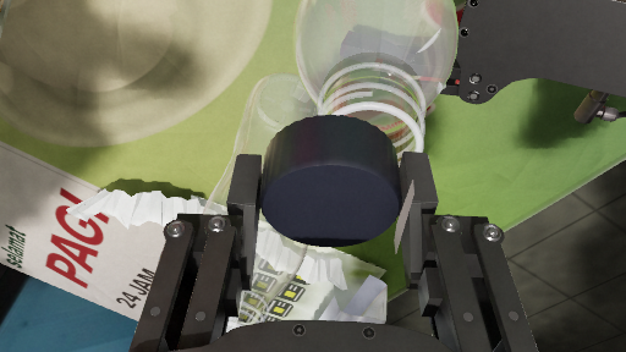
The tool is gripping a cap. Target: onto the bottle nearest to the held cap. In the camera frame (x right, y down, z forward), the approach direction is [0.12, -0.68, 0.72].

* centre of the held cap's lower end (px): (330, 163)
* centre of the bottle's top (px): (368, 149)
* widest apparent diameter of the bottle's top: 108 px
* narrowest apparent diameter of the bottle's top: 82 px
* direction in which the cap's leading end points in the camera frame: [0.02, -0.76, 0.65]
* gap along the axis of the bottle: 7.5 mm
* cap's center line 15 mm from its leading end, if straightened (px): (325, 198)
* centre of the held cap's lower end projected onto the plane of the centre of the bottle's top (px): (332, 147)
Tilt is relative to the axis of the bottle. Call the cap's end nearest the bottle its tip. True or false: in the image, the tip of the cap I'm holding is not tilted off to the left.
False
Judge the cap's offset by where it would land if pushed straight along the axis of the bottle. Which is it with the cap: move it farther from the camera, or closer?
Move it closer to the camera, 0.8 mm.
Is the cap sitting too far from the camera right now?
Yes
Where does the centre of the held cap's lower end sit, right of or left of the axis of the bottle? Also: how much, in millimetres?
left, 11.3 mm
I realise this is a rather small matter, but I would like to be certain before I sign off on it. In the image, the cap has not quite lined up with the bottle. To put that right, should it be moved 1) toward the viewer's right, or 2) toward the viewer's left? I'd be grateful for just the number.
1
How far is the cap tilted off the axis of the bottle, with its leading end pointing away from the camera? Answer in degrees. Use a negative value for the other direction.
-6
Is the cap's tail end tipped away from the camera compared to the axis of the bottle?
yes
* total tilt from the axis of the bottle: 8°
